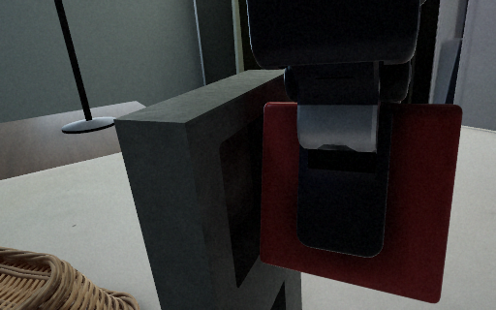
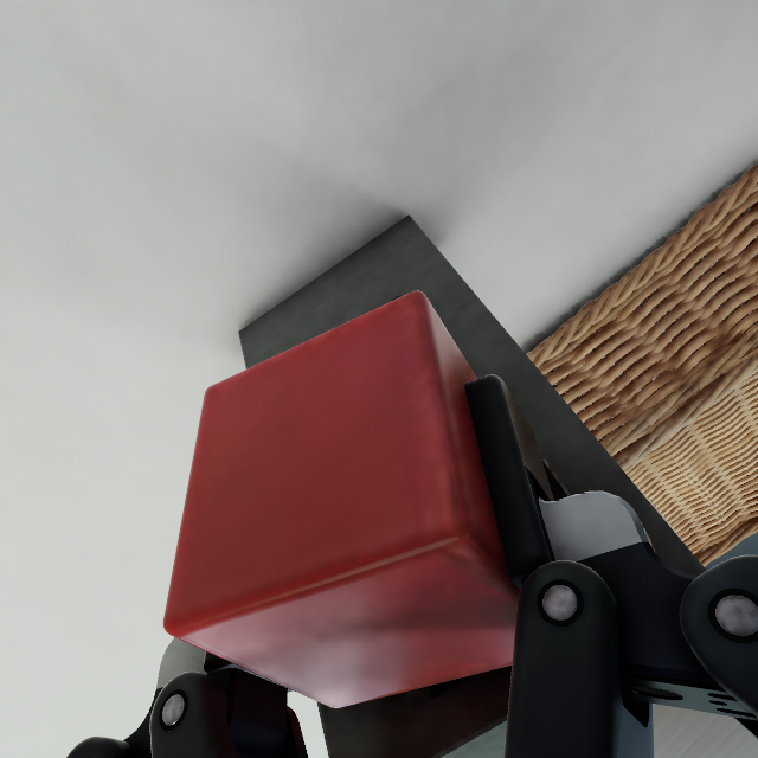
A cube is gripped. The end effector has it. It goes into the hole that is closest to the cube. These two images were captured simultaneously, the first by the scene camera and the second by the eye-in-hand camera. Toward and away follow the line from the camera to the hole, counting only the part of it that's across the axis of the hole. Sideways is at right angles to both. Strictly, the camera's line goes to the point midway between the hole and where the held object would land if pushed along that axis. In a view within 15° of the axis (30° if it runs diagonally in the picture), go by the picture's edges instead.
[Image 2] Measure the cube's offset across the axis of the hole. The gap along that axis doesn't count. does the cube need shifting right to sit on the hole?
yes
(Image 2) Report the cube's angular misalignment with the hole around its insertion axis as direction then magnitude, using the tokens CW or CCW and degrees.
CW 15
